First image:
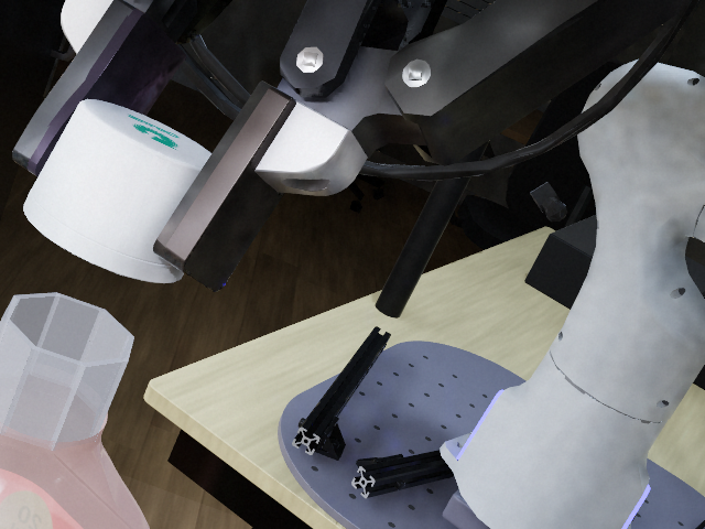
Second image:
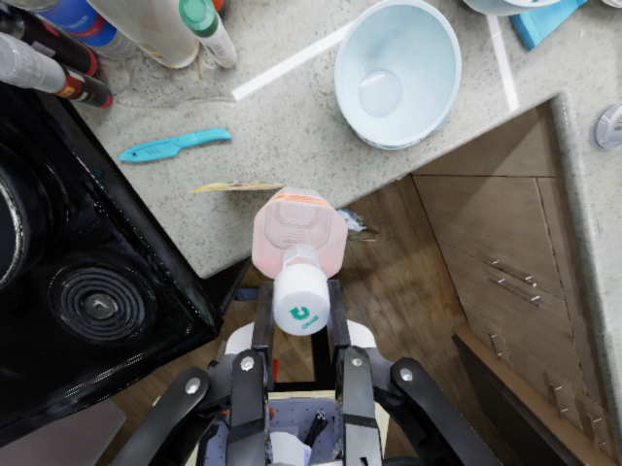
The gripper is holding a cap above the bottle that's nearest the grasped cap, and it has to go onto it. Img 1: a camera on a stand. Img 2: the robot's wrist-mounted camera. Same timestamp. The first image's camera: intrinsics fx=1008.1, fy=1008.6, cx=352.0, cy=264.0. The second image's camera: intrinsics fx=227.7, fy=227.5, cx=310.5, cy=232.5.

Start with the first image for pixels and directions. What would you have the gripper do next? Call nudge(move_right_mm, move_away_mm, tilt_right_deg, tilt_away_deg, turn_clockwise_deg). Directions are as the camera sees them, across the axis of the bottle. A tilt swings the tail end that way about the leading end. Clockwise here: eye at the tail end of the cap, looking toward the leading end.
nudge(-0.3, 0.1, -4, -6, 0)
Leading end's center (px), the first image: [105, 241]
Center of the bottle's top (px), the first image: [70, 327]
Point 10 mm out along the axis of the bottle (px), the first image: [86, 285]
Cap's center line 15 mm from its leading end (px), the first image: [137, 172]
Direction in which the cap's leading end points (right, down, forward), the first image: [-0.46, 0.86, 0.21]
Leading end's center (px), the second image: [301, 287]
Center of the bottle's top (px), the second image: [301, 272]
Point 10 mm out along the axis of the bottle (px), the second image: [301, 279]
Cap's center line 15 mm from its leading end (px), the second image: [301, 303]
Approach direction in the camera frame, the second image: [-0.06, -0.26, 0.96]
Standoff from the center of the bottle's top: 20.4 mm
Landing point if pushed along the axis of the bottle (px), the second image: [300, 272]
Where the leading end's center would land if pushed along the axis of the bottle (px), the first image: [71, 328]
